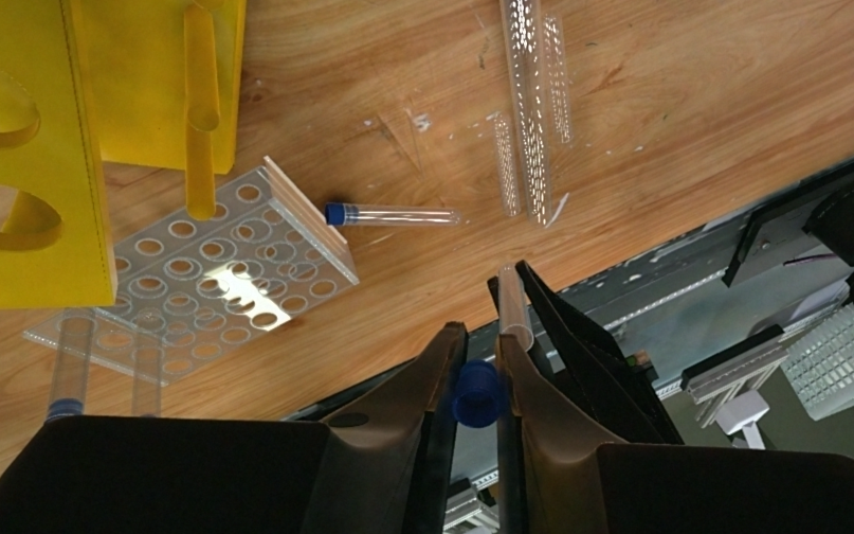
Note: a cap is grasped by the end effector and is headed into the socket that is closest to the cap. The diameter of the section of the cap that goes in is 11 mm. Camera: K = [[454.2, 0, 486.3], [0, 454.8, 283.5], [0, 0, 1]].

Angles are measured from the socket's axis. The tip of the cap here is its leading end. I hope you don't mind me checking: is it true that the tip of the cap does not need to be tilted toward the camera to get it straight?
Yes
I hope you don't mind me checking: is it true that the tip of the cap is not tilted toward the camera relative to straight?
No
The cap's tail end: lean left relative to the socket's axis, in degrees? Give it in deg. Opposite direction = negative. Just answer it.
0.8
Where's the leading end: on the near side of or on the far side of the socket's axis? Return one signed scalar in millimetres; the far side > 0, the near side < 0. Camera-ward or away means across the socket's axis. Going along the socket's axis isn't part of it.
-5
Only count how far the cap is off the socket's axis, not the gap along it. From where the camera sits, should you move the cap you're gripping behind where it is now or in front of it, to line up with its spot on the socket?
Behind
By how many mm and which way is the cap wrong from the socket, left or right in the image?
13 mm left
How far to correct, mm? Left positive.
-13 mm
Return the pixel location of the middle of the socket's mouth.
[516, 339]
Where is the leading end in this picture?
[478, 372]
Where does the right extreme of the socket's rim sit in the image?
[532, 338]
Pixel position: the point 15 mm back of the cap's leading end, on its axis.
[476, 405]
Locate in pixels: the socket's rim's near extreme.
[516, 325]
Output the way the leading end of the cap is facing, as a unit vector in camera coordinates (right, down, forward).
[0.02, -0.39, 0.92]
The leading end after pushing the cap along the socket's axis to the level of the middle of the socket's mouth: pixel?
[481, 327]
